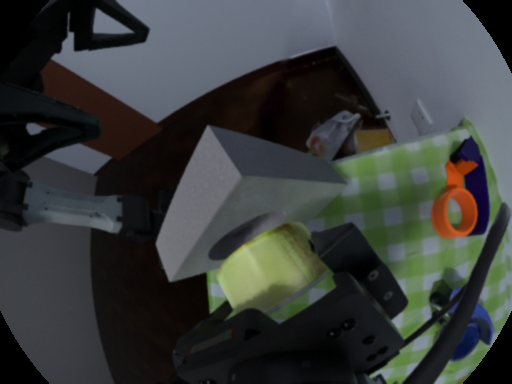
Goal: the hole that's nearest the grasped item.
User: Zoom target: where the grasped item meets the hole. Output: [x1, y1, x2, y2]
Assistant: [130, 150, 360, 380]
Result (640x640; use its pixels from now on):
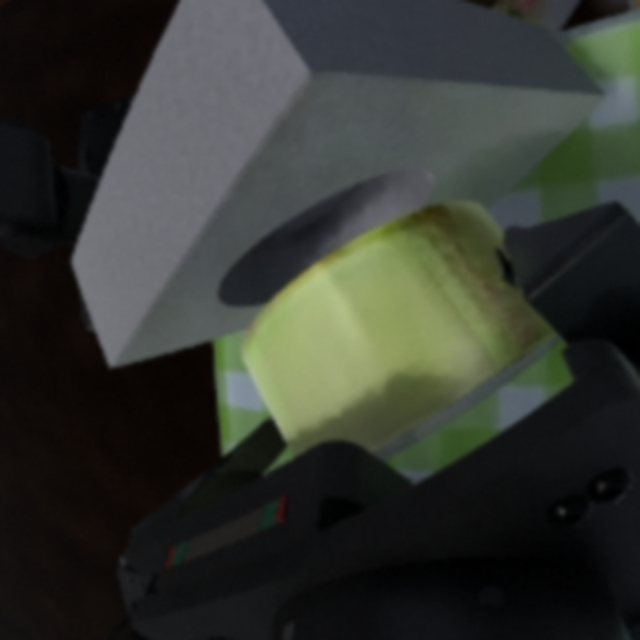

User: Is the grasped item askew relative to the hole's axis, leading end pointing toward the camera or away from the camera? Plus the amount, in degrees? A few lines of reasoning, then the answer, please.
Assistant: If it were straight, the grasped item would be seen about 80° from end-on
It's seen about 72° from end-on
Its tail end leans 80 - 72 = 8° toward the camera, so its leading end points away from the camera
=> away, 8°

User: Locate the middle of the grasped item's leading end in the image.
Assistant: (370, 294)

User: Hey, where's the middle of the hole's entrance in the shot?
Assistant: (330, 245)

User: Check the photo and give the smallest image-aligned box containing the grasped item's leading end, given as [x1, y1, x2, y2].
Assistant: [240, 199, 485, 366]

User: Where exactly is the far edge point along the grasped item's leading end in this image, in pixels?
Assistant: (388, 324)

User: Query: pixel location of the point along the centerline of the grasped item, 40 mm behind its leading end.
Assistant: (444, 407)

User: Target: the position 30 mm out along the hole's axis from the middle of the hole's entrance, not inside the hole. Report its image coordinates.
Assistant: (374, 318)

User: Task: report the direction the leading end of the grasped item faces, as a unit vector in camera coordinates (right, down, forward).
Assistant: [-0.49, -0.66, 0.57]

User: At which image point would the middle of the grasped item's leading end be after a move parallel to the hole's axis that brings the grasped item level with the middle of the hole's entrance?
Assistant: (327, 223)

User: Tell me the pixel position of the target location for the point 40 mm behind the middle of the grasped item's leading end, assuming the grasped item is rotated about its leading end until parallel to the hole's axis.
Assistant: (443, 408)
